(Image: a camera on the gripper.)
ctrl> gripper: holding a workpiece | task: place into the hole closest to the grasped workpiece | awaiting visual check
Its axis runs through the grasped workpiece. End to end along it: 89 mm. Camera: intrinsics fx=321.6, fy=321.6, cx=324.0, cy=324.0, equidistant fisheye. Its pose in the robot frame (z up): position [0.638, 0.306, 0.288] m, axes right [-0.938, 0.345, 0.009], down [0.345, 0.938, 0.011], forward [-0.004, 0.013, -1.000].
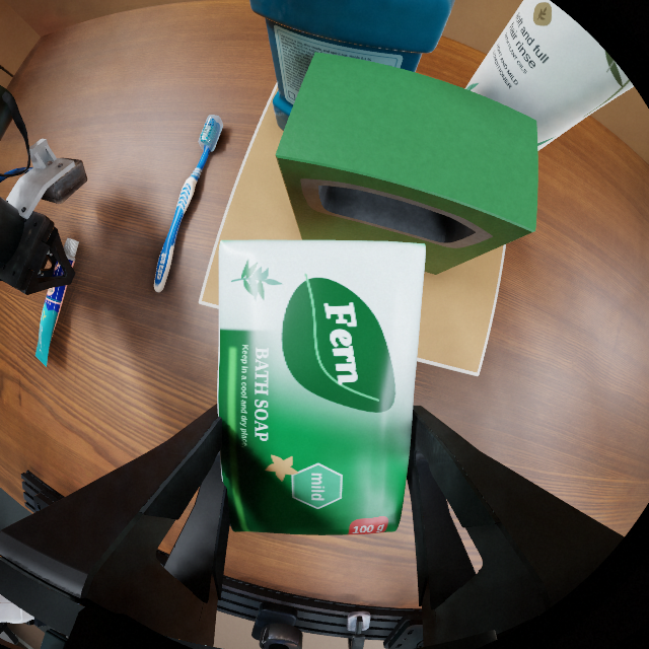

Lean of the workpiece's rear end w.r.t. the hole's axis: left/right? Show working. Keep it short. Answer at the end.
Leading end at (323, 243)
50 mm back along its center line: (320, 414)
If it were straight, that would be at (282, 410)
The difference has a component of 37.4 px right
At about 3.4 px/mm, that's 37.4 / 3.4 = 11.0 mm
Its rear end leans asin(11.0 / 50) = 13° that way, so its leading end points left
=> Right
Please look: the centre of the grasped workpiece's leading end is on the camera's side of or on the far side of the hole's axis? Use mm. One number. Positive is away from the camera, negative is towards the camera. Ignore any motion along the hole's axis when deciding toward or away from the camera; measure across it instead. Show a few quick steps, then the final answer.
Leading end at (323, 243), hole at (395, 216)
Gap along the axis ≈ 21.2 mm
Pushed straight in, it lands at (340, 179)
Its miss has a component of 22.9 px towards the camera
Scale that way ≈ 1.16 px/mm
Offset = 22.9 / 1.16 = 19.7 mm
=> -19.7
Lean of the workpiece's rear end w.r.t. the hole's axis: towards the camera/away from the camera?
Away
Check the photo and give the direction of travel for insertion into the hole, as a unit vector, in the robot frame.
[-0.56, -0.83, 0.00]
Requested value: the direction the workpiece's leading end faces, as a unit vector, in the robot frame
[-0.36, -0.93, 0.02]
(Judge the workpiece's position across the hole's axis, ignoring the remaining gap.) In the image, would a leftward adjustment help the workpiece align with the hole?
No
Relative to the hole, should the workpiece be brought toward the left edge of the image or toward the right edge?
It should be brought toward the right edge.
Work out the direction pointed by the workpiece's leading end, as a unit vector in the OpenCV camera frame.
[0.02, -1.00, -0.03]
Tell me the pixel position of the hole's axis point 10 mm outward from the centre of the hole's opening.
(389, 241)
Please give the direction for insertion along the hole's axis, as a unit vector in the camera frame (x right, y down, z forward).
[0.24, -0.97, -0.01]
